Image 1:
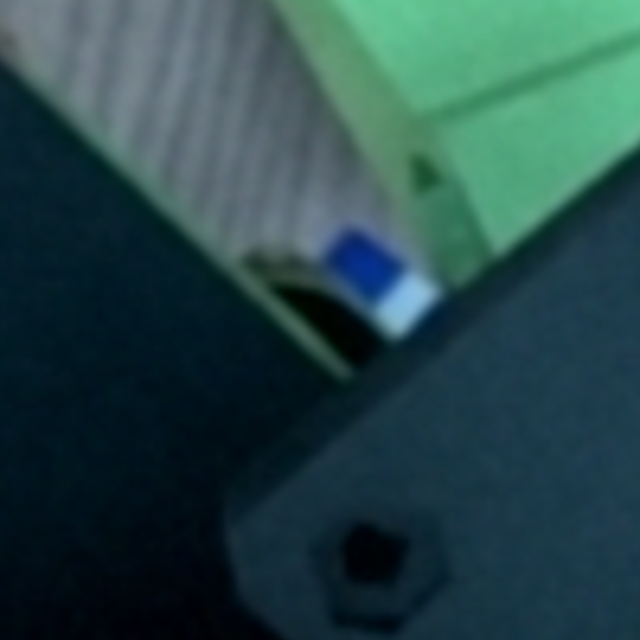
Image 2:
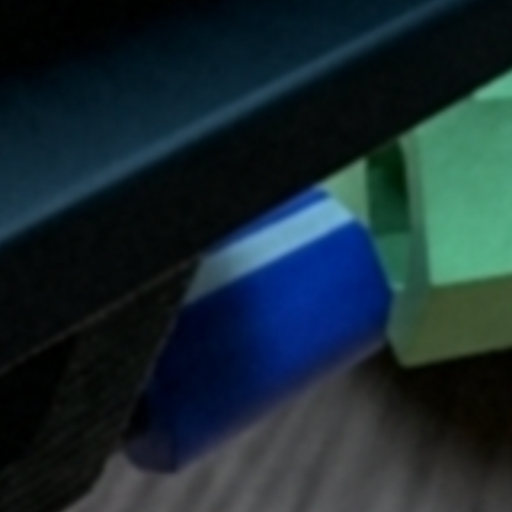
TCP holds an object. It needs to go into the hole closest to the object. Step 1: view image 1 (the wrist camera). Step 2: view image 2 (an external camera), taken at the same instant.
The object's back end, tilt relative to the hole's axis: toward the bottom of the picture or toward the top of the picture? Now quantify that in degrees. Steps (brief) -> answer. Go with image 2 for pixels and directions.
Leading end at (337, 268)
10 mm back along its center line: (249, 316)
If it were straight, that would be at (231, 284)
The difference has a component of 33.1 px toward the bottom of the picture
At about 10.7 px/mm, that's 33.1 / 10.7 = 3.1 mm
Its back end leans asin(3.1 / 10) = 18° that way, so its leading end points toward the top of the picture
Answer: 18 degrees down
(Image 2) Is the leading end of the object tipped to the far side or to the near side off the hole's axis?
Far side
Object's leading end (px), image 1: (404, 275)
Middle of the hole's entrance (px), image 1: (446, 228)
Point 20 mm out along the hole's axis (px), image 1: (281, 296)
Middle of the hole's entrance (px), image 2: (386, 200)
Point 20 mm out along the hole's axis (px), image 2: (176, 227)
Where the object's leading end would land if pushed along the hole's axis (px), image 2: (390, 260)
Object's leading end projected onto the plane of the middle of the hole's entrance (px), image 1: (446, 258)
